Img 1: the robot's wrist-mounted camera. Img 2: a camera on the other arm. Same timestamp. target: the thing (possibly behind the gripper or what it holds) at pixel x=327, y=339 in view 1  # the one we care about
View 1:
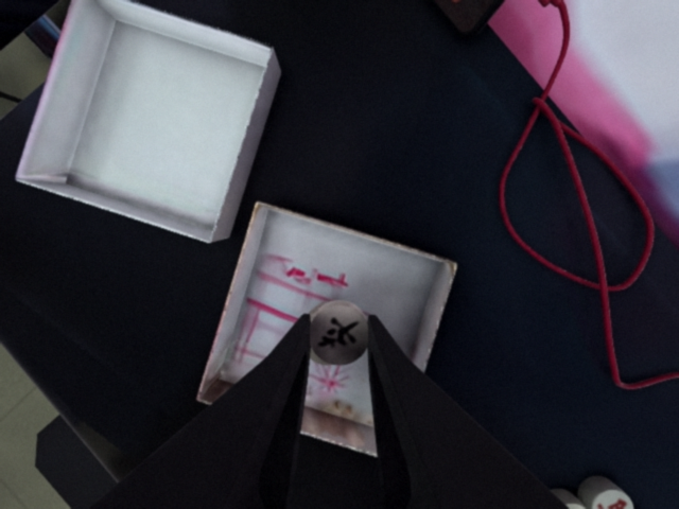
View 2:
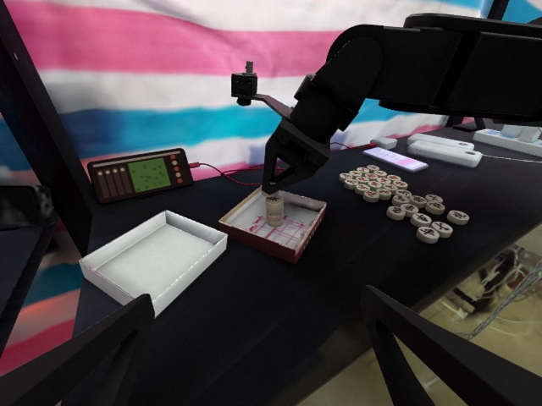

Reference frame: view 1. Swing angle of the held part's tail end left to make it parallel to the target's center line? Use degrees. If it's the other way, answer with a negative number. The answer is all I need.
0
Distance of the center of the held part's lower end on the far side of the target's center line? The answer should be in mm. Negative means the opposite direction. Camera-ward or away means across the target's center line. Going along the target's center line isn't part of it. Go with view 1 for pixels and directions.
-8
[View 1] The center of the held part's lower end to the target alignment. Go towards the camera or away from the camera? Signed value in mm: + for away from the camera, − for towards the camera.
8
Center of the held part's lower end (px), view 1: (339, 327)
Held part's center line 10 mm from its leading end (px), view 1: (339, 335)
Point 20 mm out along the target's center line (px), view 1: (324, 356)
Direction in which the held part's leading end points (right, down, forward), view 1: [0.01, -0.02, 1.00]
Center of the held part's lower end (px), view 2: (270, 192)
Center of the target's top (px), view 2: (274, 198)
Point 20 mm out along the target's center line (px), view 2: (274, 186)
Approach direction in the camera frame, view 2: [0.00, 0.84, 0.54]
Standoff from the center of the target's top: 6 mm
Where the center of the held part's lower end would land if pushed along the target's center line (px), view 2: (270, 196)
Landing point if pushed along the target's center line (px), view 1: (339, 324)
